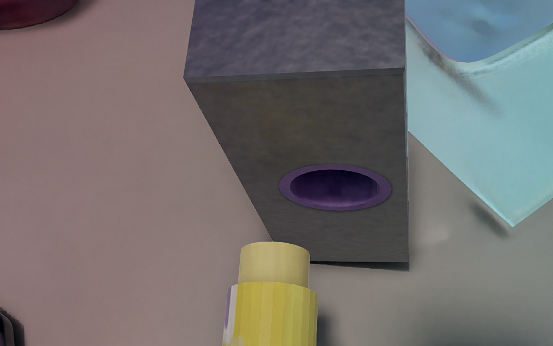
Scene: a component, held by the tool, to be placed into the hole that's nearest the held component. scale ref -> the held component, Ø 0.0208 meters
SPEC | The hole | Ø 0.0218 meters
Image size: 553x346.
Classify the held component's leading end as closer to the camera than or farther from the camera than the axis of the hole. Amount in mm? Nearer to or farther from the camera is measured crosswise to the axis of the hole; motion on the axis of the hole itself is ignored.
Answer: 2.6 mm farther

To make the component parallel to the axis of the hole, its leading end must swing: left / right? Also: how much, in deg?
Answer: 1 degree right

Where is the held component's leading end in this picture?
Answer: (275, 253)

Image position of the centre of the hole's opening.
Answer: (334, 189)

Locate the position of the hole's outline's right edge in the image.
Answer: (380, 191)

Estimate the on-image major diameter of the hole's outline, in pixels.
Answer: 90

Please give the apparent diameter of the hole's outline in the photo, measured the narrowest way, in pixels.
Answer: 37

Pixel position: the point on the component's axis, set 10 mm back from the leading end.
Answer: (272, 294)

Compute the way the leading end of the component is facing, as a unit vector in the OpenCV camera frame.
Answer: [0.06, -0.90, 0.43]

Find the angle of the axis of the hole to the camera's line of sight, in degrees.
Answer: 66

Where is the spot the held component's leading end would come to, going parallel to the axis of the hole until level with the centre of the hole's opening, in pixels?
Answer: (280, 190)

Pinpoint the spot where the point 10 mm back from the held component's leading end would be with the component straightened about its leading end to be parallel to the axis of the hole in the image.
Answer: (272, 294)
